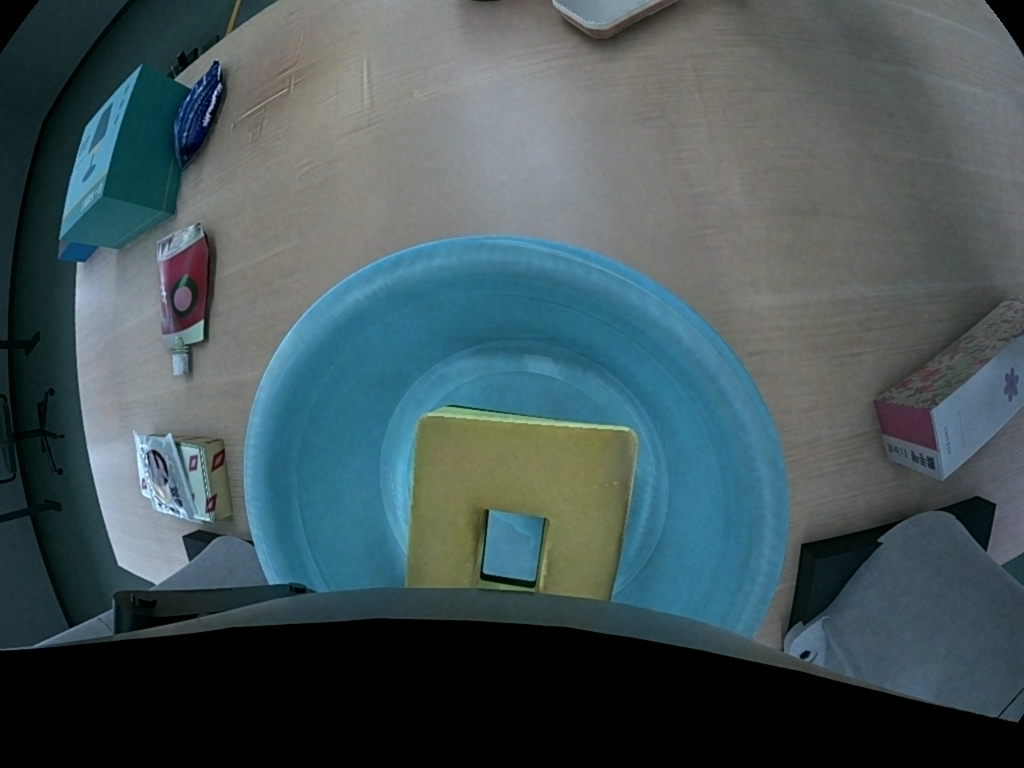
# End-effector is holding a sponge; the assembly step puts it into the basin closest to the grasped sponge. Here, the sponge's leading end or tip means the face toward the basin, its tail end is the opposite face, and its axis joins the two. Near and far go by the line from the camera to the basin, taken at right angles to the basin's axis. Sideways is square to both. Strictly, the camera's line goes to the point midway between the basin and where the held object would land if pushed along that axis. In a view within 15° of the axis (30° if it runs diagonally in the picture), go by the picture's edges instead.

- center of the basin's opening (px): [475, 548]
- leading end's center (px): [513, 545]
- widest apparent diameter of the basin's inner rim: 474 px
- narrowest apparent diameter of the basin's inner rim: 428 px
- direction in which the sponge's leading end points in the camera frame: [0.08, 0.01, 1.00]
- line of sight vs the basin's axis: 31.5 deg
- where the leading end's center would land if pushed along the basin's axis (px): [519, 534]
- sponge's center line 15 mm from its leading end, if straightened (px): [504, 563]
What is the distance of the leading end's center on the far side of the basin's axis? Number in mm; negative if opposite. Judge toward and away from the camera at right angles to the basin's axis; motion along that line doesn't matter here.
-16.5
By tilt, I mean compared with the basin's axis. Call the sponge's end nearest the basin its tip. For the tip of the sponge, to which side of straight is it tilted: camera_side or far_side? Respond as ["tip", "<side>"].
["tip", "far_side"]
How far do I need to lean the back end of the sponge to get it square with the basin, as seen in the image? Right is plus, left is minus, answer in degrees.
-5.2°
